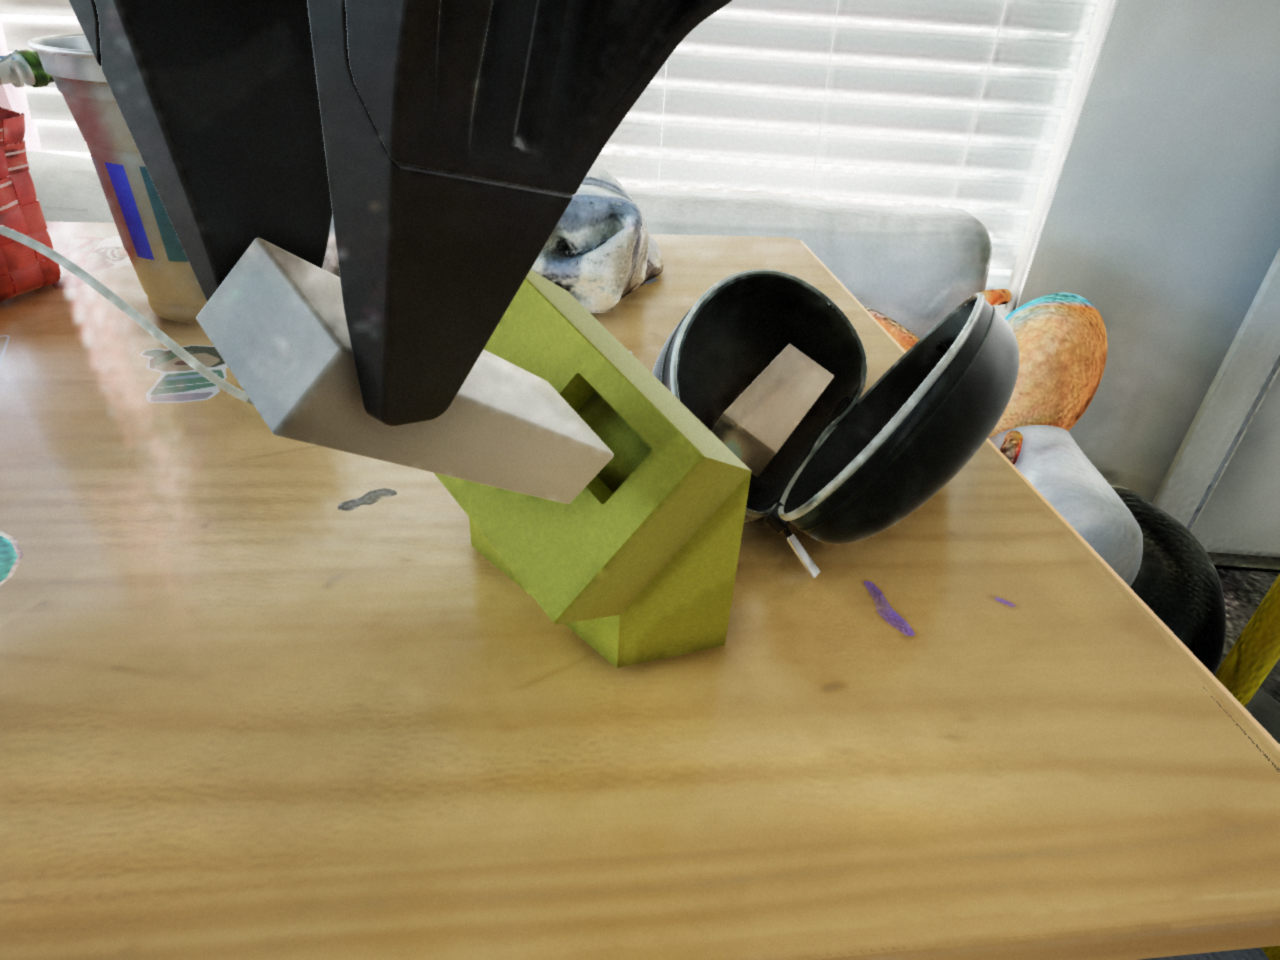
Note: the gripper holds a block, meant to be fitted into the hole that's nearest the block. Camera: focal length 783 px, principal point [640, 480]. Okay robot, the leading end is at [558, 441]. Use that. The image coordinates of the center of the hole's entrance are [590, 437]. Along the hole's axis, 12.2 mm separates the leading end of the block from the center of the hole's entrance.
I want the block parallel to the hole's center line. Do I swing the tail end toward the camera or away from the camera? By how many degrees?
0°

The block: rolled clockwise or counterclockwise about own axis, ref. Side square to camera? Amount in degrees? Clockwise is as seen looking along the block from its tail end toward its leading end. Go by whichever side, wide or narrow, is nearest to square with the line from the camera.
25° clockwise

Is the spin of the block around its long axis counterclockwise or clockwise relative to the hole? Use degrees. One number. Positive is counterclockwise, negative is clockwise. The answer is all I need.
0

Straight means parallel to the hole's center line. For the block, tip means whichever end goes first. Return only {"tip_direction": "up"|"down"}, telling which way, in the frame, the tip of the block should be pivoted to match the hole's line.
{"tip_direction": "up"}

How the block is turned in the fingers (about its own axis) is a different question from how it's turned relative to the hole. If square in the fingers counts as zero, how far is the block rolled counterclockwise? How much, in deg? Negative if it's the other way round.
-20

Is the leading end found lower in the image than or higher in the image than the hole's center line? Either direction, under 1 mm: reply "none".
lower

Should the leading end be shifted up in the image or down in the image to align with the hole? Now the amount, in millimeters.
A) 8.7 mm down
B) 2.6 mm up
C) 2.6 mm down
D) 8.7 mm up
B

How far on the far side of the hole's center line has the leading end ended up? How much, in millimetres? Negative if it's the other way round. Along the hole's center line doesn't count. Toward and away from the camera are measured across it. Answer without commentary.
0.2

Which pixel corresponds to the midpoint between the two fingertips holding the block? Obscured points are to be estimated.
[317, 376]

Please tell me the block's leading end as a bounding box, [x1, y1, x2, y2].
[504, 379, 616, 506]

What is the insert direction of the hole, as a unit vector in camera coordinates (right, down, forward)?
[0.43, 0.08, 0.90]

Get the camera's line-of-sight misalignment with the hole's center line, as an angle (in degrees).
30

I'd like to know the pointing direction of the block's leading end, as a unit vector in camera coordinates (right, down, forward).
[0.41, 0.14, 0.90]

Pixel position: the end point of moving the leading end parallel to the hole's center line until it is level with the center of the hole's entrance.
[586, 448]
